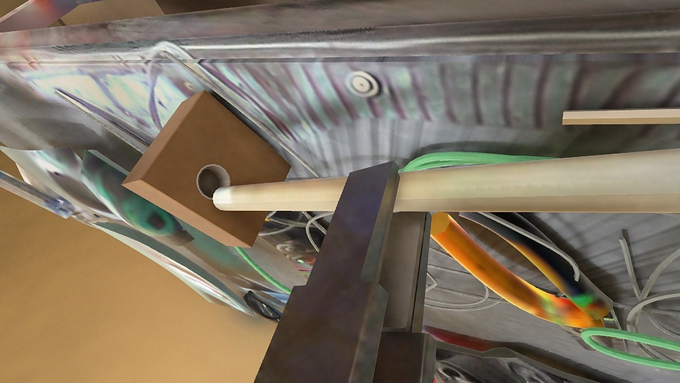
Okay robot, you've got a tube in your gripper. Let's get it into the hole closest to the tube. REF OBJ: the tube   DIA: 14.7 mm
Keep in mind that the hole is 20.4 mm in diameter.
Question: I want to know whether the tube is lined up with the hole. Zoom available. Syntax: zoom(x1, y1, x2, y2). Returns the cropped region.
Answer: zoom(190, 150, 300, 260)
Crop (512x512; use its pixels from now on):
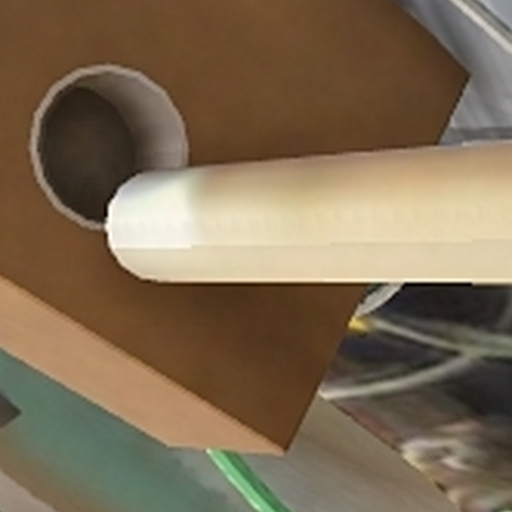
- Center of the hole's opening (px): (112, 148)
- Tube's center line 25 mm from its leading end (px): (257, 221)
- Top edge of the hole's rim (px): (100, 71)
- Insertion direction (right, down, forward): [-0.73, 0.07, 0.68]
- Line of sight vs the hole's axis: 27°
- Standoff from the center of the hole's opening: 2 mm
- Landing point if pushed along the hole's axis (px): (147, 226)
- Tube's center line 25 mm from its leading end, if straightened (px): (254, 215)

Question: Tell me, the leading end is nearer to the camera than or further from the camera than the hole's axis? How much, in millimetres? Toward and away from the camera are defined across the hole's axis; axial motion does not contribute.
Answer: Further, 3 mm

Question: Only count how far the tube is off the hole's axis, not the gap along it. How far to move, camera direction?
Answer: 3 mm toward the camera.

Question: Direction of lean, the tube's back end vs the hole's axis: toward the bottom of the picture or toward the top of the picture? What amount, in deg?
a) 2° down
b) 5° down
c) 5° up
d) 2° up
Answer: a
